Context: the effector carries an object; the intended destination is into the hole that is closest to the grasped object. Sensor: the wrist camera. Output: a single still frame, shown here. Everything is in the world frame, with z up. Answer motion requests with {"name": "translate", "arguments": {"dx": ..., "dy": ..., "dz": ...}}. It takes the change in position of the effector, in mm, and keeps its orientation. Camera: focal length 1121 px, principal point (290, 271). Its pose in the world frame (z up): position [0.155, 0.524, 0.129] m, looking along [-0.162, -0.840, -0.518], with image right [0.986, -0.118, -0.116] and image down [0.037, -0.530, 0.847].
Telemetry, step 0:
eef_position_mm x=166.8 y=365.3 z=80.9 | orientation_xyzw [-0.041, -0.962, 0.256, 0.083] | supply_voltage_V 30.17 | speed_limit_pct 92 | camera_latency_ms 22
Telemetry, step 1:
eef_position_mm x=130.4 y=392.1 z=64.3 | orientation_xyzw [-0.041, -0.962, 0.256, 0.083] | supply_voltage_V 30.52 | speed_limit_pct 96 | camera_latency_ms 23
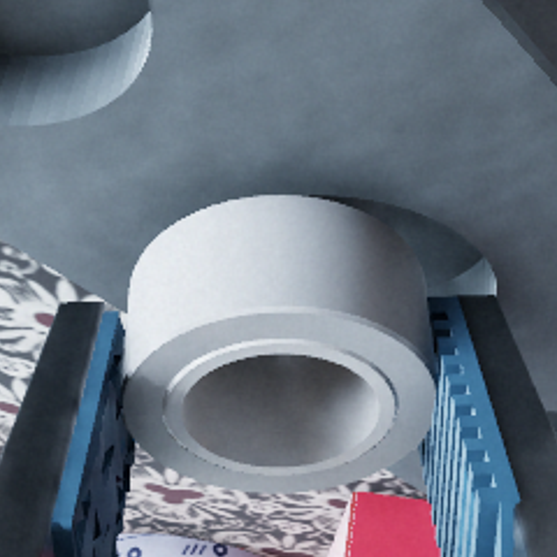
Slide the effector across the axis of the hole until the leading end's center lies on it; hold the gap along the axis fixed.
{"name": "translate", "arguments": {"dx": 7.2, "dy": -7.0, "dz": 0.0}}

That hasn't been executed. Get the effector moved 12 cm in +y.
{"name": "translate", "arguments": {"dx": 0.0, "dy": 120.0, "dz": 0.0}}

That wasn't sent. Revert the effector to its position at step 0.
{"name": "translate", "arguments": {"dx": 36.4, "dy": -26.8, "dz": 16.6}}
